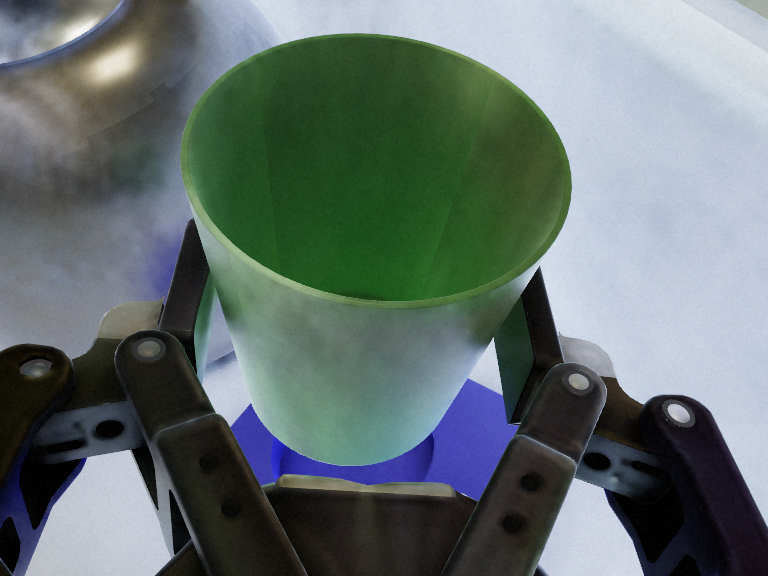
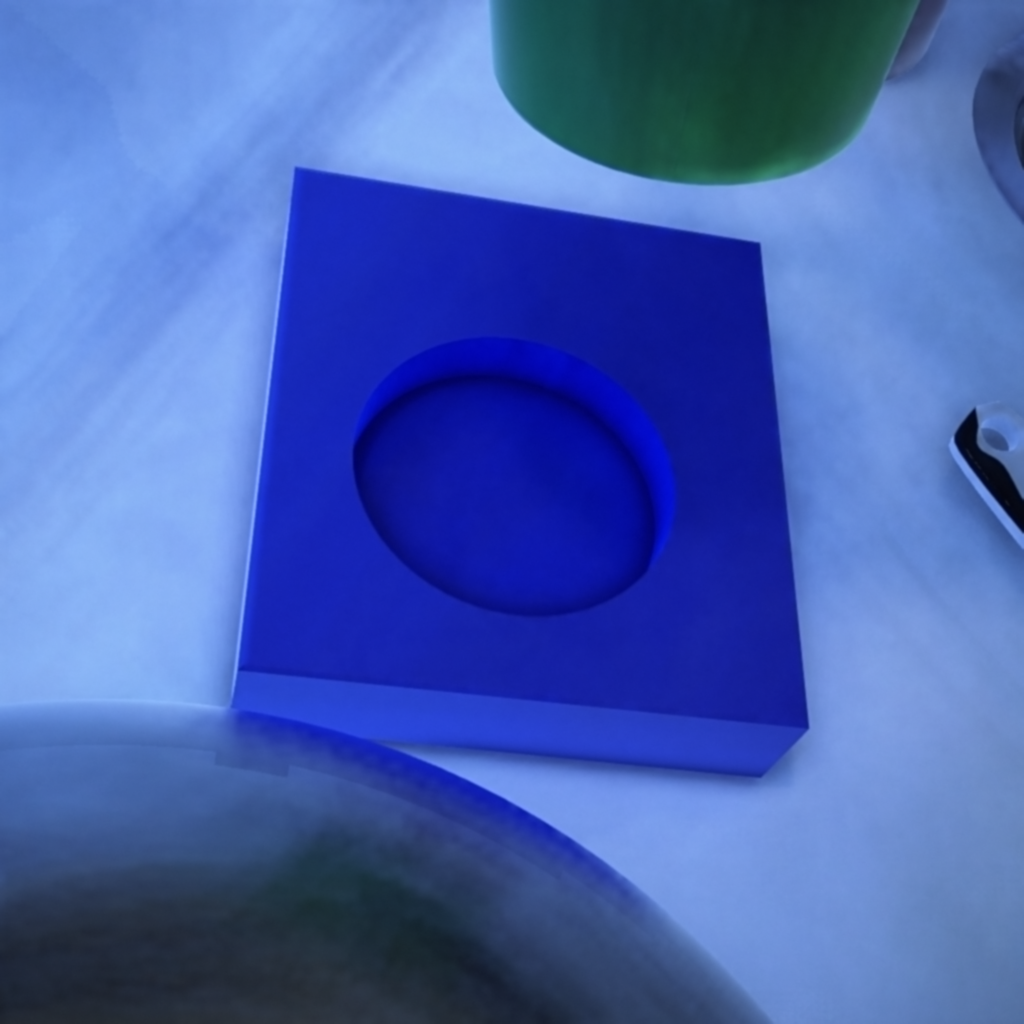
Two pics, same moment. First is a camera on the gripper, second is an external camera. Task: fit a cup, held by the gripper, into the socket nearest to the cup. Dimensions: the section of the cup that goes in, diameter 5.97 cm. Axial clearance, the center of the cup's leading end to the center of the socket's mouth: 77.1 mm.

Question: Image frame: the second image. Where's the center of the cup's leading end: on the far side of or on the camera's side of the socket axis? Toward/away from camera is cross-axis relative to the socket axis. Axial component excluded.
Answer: far side

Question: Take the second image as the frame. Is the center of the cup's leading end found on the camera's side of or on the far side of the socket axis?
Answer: far side

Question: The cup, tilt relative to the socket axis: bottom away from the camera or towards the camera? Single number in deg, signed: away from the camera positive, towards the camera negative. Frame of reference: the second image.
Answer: -9.2

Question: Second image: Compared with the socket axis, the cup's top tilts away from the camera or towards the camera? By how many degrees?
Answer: 9.2 deg away

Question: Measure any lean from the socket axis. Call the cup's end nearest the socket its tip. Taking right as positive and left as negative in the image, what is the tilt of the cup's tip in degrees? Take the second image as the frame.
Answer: 11.3°

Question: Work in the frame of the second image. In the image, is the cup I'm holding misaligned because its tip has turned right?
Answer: Yes

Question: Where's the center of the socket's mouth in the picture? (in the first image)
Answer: [351, 446]

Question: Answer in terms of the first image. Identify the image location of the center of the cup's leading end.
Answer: [349, 374]

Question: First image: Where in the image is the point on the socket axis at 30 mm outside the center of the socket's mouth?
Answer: [336, 405]

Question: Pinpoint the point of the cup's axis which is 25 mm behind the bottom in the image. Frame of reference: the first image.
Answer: [356, 323]

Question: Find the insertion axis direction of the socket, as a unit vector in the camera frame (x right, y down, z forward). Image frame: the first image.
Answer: [0.14, 0.62, 0.77]

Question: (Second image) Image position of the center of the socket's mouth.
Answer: [517, 469]

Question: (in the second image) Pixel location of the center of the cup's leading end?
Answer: [678, 85]

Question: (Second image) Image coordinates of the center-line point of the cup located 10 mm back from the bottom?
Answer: [689, 24]

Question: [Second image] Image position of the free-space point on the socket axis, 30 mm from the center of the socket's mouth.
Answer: [556, 375]

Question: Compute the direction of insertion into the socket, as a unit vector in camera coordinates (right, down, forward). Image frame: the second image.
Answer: [-0.22, 0.51, 0.83]

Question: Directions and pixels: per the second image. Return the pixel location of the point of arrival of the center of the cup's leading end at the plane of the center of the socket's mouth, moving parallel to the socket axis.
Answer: [554, 380]

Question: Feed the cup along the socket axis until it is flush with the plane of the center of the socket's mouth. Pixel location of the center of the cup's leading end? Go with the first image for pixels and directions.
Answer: [388, 490]
